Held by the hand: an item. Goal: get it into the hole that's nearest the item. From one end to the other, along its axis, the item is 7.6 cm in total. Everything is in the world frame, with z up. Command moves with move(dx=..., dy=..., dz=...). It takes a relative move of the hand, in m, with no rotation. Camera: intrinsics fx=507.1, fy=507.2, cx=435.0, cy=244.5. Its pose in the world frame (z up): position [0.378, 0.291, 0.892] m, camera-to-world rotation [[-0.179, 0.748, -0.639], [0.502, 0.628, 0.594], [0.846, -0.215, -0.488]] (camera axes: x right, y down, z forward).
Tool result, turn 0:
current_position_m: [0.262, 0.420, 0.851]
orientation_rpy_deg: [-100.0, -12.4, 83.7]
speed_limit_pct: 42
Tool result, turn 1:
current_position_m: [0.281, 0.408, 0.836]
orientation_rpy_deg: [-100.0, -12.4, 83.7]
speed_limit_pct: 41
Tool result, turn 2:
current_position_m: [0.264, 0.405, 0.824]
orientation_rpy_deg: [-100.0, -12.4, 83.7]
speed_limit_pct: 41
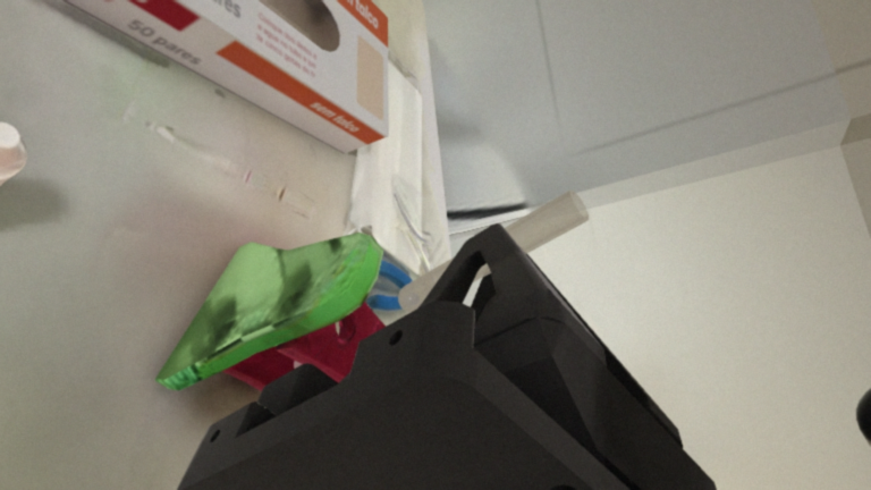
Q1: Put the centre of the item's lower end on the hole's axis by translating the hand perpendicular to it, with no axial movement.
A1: move(dx=-0.003, dy=0.010, dz=0.000)
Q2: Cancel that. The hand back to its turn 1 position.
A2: move(dx=0.017, dy=0.003, dz=0.012)
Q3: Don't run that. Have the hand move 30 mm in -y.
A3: move(dx=0.000, dy=-0.030, dz=0.000)
